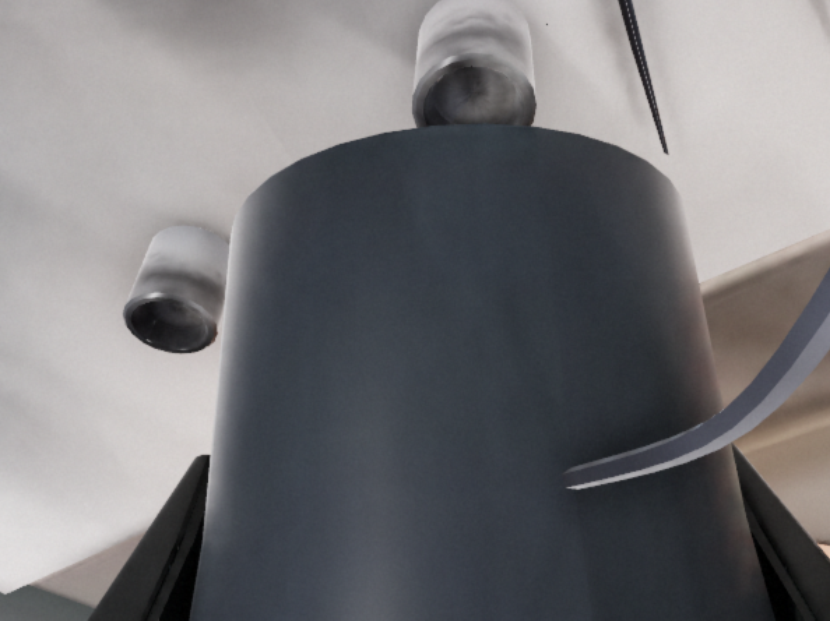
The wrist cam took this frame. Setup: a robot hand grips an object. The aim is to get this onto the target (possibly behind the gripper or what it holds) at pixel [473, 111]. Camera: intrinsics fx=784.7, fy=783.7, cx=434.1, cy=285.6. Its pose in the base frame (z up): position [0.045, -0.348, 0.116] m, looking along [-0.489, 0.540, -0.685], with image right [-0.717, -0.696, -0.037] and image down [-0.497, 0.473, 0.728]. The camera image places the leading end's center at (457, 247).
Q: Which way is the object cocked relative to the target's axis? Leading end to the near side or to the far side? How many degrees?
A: Near side, 21°

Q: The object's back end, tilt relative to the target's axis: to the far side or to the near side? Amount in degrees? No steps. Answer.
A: Far side, 21°

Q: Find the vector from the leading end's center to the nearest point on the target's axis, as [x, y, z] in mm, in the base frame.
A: [-1.0, -1.6, 0.0]

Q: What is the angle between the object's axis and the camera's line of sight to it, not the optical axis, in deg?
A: 65°

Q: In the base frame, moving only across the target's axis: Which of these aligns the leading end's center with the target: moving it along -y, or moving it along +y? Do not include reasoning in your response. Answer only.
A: -y

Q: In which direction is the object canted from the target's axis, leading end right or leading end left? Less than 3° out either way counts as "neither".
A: Left

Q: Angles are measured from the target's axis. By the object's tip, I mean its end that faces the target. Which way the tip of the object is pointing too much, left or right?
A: It points too much to the left.

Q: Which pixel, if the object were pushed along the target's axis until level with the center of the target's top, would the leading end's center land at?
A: (460, 113)

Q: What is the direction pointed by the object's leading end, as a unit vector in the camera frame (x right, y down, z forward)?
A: [-0.04, -0.92, 0.38]

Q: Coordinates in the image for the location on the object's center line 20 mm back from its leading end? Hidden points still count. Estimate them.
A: (465, 413)

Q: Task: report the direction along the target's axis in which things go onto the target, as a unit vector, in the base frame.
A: [0.00, 0.00, -1.00]

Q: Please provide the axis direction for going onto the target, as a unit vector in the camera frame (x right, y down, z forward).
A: [0.04, -0.73, 0.68]

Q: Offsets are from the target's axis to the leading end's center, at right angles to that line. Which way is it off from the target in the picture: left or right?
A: Left

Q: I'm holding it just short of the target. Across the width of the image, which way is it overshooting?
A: To the left.

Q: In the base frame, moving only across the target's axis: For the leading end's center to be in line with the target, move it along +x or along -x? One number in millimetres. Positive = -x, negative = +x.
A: 1.0

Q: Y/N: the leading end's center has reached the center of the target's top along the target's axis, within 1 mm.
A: No

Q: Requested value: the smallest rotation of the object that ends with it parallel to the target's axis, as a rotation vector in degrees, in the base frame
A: [12, 18, 0]
